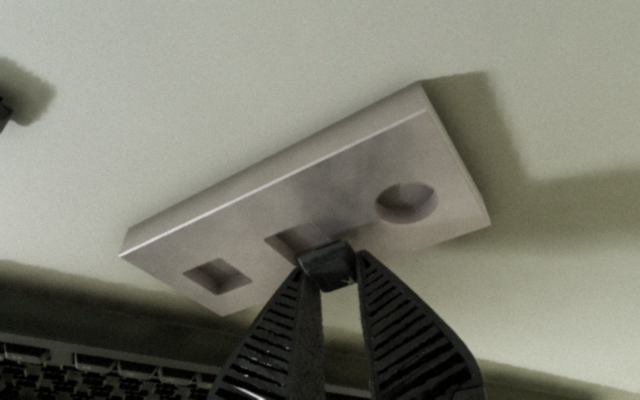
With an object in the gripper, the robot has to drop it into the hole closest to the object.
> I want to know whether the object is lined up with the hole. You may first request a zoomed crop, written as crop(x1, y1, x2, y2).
crop(240, 120, 470, 350)
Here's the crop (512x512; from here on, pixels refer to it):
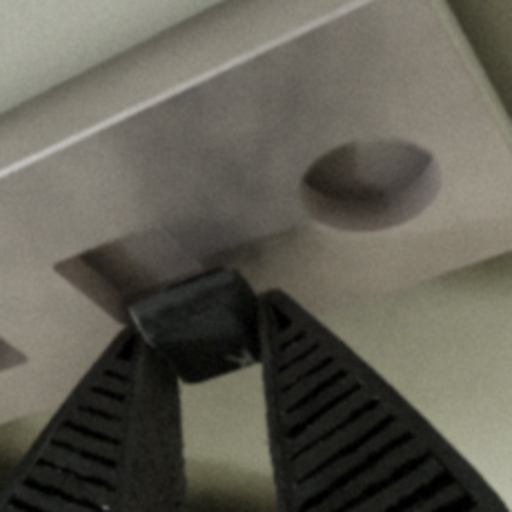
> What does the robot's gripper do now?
Tilt the object's back end 7.8° further from the camera, pivoting on its leading end. Roll it 3.8° anticlockwise, as seen from its back end. Shift the object 10.8 mm to the left. Then guide it straight in.
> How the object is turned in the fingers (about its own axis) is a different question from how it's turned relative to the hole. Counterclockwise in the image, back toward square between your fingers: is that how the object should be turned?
No
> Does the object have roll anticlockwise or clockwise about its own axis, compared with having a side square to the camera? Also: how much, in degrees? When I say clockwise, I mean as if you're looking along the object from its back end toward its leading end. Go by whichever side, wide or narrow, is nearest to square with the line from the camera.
27.3° anticlockwise
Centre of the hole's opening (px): [138, 277]
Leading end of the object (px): [208, 296]
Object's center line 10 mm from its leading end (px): [209, 347]
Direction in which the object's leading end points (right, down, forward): [0.01, -0.64, 0.77]
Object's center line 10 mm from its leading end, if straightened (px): [209, 352]
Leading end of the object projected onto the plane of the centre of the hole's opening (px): [207, 280]
